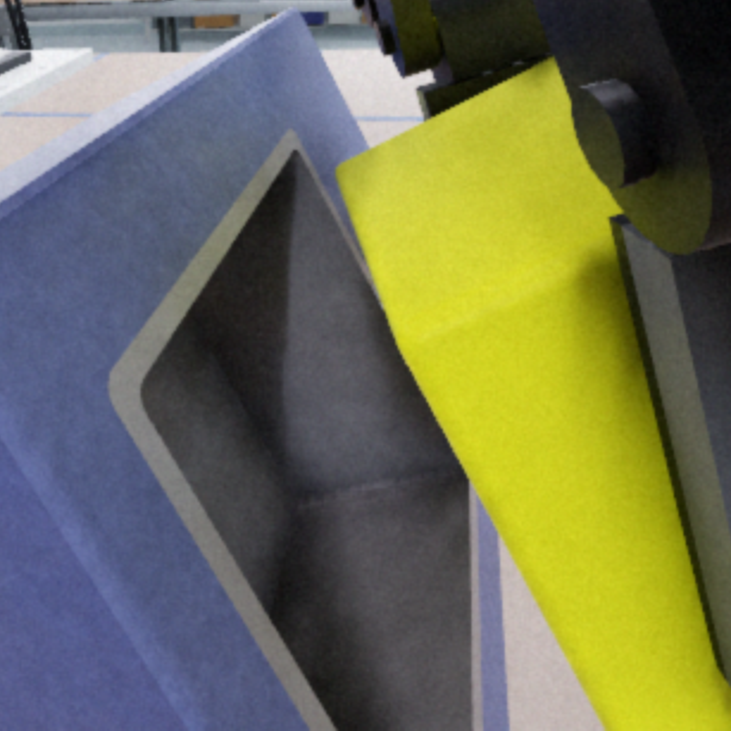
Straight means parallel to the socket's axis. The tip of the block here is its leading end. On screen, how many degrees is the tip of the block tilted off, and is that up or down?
9.3°, down
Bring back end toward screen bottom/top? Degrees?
Toward screen bottom, 9.3°
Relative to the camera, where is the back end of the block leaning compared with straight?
Away from the camera
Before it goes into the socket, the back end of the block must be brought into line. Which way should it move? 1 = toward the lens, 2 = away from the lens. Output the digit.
1
